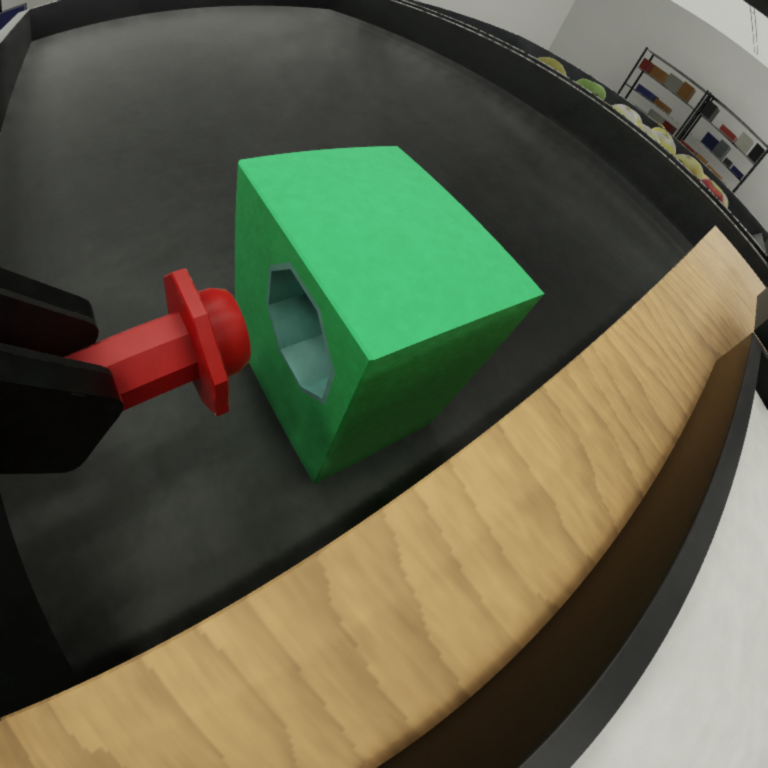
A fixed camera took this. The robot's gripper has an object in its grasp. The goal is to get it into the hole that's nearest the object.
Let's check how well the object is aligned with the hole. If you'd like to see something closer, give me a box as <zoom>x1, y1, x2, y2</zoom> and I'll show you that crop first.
<zoom>70, 120, 420, 470</zoom>
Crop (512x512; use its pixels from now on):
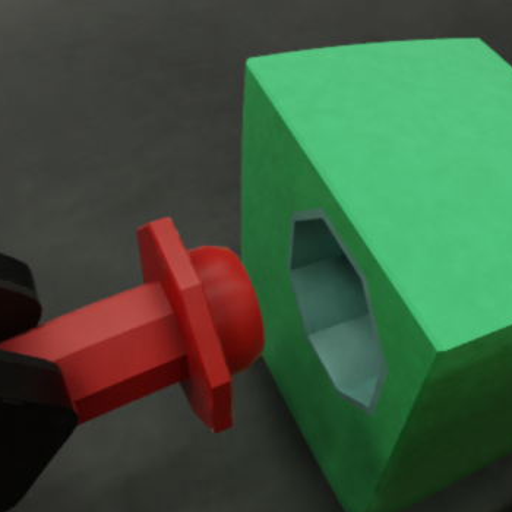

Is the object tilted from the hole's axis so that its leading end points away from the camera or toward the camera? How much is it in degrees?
4 deg away

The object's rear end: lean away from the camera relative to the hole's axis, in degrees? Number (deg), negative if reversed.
-4

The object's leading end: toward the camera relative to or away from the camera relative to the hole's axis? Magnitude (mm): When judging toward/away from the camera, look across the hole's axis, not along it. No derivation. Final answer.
6.6 mm toward

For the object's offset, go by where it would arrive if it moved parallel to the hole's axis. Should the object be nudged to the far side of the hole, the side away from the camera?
Yes

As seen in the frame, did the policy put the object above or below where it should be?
Above

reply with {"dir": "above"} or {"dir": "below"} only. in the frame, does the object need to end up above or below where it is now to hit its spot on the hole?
{"dir": "below"}
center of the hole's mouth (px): (329, 312)
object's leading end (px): (241, 302)
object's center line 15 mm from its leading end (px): (140, 340)
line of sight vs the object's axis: 74 deg
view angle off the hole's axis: 71 deg
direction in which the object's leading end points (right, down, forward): [0.76, -0.37, 0.54]
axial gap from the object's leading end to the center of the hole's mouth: 14.2 mm
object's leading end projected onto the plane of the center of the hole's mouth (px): (333, 272)
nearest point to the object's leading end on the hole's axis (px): (245, 342)
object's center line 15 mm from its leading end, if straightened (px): (139, 338)
